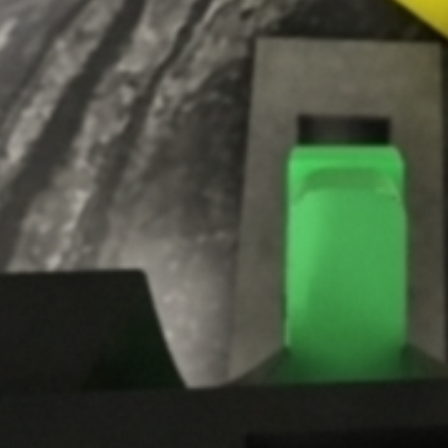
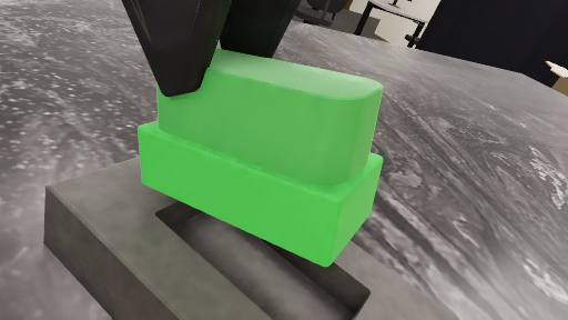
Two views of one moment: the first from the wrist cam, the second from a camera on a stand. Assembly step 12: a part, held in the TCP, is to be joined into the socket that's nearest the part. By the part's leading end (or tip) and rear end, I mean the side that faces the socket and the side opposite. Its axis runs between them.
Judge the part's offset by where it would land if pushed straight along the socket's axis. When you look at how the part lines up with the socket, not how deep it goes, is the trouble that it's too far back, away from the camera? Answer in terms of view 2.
Yes

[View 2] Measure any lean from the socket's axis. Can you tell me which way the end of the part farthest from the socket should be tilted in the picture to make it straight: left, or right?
Right

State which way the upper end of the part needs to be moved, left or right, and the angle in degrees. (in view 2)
Right, 15 degrees

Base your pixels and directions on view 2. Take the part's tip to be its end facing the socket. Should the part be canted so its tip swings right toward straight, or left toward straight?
Left

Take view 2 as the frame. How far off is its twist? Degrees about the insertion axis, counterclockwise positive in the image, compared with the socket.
+2

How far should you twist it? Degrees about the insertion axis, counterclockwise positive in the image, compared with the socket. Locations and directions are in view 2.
-2

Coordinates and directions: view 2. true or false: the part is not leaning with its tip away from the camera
true

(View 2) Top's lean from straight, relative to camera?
4° away from the camera.

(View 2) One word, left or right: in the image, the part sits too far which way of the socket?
left

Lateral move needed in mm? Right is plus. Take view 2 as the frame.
9.8 mm
